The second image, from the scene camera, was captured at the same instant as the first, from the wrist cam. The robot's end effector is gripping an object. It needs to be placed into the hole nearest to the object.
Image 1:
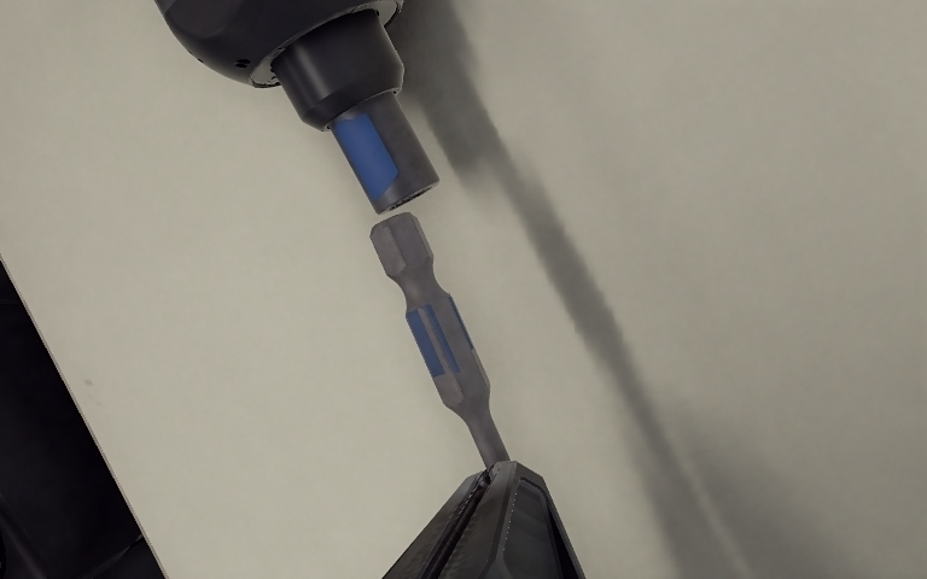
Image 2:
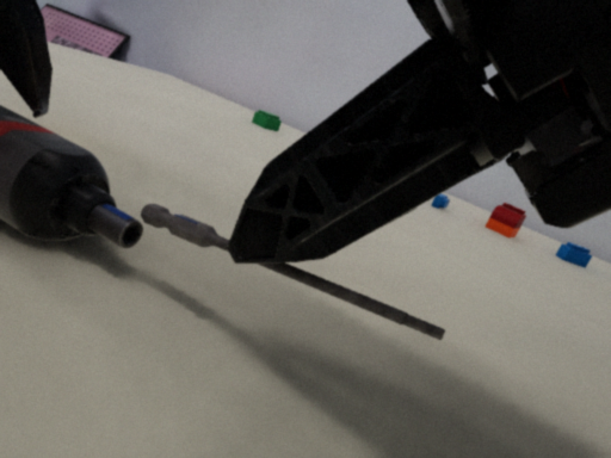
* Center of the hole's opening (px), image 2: [131, 235]
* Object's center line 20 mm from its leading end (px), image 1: [451, 357]
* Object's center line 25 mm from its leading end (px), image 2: [207, 236]
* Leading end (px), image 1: [390, 219]
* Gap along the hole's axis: 1.6 mm
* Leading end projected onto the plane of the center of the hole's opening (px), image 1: [384, 208]
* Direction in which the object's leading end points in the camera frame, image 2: [-0.88, -0.32, 0.36]
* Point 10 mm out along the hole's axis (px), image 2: [153, 248]
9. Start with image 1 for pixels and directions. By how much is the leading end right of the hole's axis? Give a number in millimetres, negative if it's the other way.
-3.7
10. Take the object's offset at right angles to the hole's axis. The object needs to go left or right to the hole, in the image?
Right
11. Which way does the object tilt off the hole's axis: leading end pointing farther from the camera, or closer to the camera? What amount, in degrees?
4° farther
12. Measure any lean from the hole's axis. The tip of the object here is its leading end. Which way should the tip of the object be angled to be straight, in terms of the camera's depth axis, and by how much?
Toward the camera, 4°
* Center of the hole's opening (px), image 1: [410, 199]
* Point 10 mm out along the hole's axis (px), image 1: [443, 260]
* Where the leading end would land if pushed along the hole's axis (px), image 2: [143, 209]
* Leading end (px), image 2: [147, 211]
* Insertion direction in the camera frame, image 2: [-0.85, -0.42, 0.31]
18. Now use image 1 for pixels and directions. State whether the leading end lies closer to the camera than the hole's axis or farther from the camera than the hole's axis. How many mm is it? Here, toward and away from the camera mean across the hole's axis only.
8.5 mm closer
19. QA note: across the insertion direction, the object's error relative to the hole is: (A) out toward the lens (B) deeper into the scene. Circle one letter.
A
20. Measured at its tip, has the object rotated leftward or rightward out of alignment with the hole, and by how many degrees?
Rightward, 5°
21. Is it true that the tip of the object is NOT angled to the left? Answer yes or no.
yes
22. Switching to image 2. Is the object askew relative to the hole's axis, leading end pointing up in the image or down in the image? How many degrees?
5° down
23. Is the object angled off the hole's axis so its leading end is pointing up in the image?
No
